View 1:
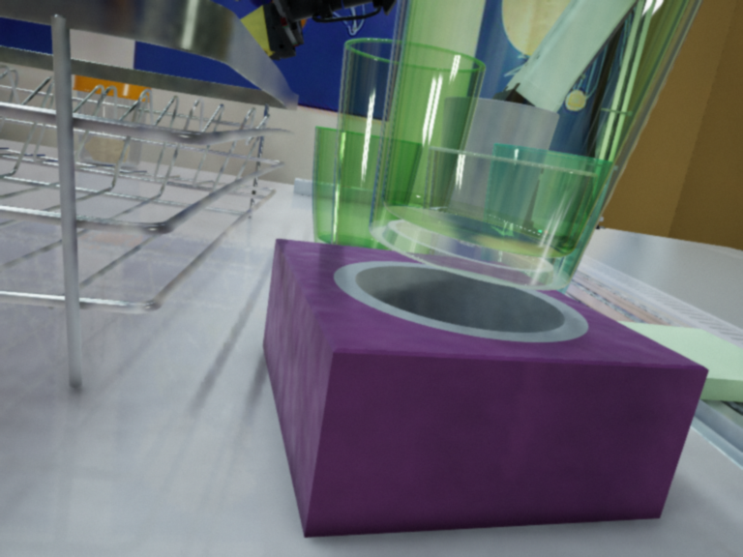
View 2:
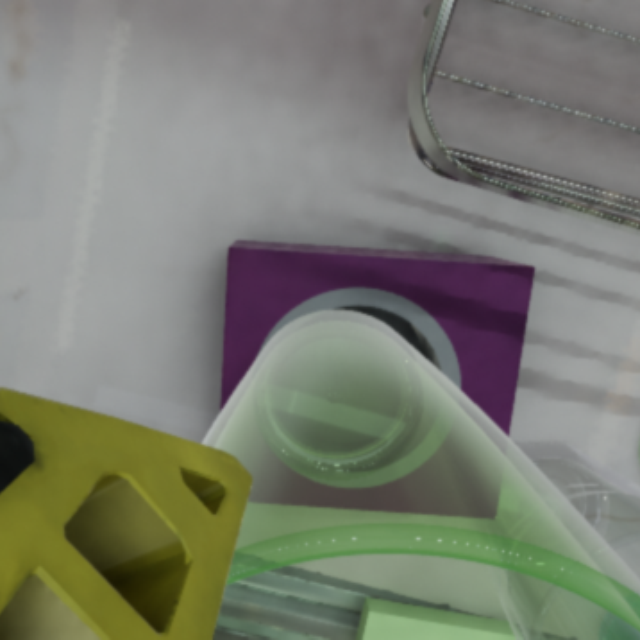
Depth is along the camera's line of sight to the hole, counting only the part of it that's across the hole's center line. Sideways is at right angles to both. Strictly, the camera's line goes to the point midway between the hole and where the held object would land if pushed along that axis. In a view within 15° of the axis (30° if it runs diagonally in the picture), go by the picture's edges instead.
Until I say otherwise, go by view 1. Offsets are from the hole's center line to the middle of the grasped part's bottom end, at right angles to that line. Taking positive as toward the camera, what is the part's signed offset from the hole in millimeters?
+11 mm
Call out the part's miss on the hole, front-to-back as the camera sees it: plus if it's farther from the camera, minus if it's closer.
-11 mm
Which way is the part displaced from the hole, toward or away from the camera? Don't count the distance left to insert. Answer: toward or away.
toward
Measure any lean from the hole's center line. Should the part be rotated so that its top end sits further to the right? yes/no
no
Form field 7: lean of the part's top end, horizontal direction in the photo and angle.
Right, 5°
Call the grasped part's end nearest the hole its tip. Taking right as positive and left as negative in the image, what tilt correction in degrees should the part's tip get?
5°
